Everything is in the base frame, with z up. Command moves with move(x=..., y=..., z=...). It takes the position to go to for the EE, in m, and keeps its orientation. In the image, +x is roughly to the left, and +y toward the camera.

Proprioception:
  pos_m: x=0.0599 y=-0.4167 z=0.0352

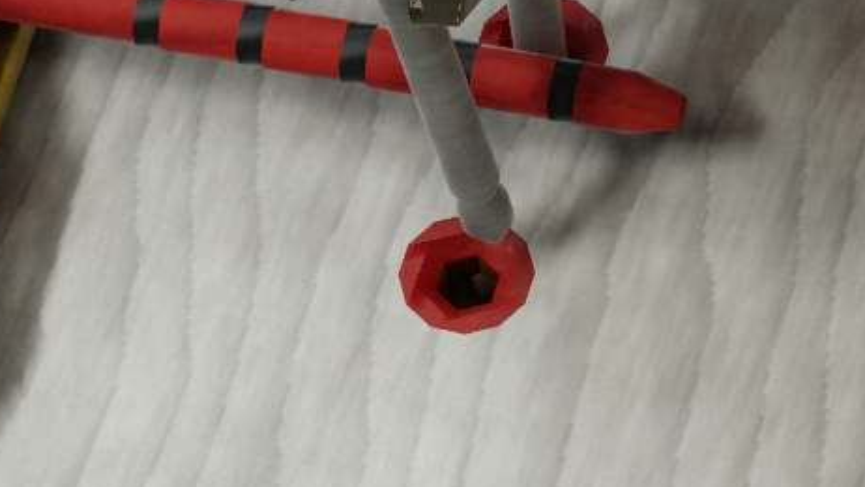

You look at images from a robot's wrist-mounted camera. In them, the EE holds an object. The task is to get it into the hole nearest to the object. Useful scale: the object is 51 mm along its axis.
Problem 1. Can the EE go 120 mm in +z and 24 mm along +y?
move(x=0.0599, y=-0.3927, z=0.1552)
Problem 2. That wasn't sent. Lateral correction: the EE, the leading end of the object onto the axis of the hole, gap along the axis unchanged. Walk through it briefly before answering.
Now at x=0.0599 y=-0.4167 z=0.0352
Move by x=0.0024 y=0.0013 z=0.0000
x: 0.0599 + 0.0024 = 0.0623
y: -0.4167 + 0.0013 = -0.4154
z: 0.0352 + 0.0000 = 0.0352
So: move(x=0.0623, y=-0.4154, z=0.0352)
